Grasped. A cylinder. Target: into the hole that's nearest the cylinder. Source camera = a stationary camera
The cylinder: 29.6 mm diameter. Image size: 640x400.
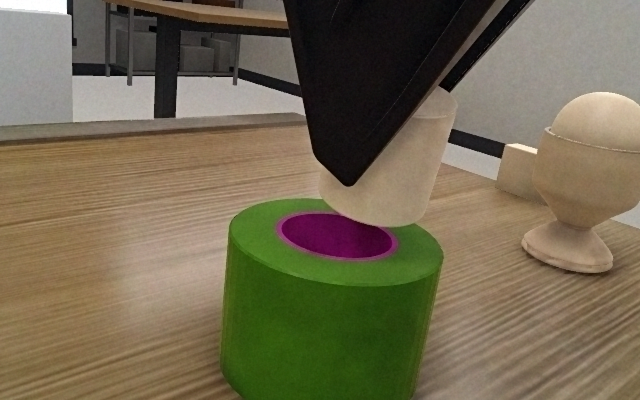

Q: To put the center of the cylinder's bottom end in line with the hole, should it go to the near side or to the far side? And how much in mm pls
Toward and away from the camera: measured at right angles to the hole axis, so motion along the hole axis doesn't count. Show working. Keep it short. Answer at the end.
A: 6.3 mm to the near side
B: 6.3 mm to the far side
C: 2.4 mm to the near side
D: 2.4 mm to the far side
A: Bottom at (371, 196), hole at (336, 233)
Gap along the axis ≈ 13.1 mm
Pushed straight in, it lands at (364, 241)
Its miss has a component of 3.2 px to the near side
Scale that way ≈ 1.34 px/mm
Offset = 3.2 / 1.34 = 2.4 mm
Final answer: D
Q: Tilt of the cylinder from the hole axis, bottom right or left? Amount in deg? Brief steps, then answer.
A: Bottom at (371, 196)
10 mm back along its center line: (379, 164)
If it were straight, that would be at (377, 160)
The difference has a component of 2.8 px right
At about 3.85 px/mm, that's 2.8 / 3.85 = 0.7 mm
Its upper end leans asin(0.7 / 10) = 4° that way, so its bottom points left
Final answer: Left, 4°
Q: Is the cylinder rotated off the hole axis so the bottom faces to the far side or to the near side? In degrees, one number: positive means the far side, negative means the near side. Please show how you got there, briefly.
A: Bottom at (371, 196)
10 mm back along its center line: (379, 164)
If it were straight, that would be at (377, 160)
The difference has a component of 2.0 px to the near side
At about 0.95 px/mm, that's 2.0 / 0.95 = 2.1 mm
Its upper end leans asin(2.1 / 10) = 12° that way, so its bottom points to the far side
Final answer: 12
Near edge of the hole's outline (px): (332, 256)
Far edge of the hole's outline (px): (340, 215)
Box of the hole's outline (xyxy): [281, 213, 392, 257]
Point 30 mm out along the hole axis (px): (351, 128)
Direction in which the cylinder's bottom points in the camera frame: [-0.17, 0.84, 0.52]
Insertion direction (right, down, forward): [-0.12, 0.94, 0.32]
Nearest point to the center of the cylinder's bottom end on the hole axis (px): (343, 189)
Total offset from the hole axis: 8.2 mm
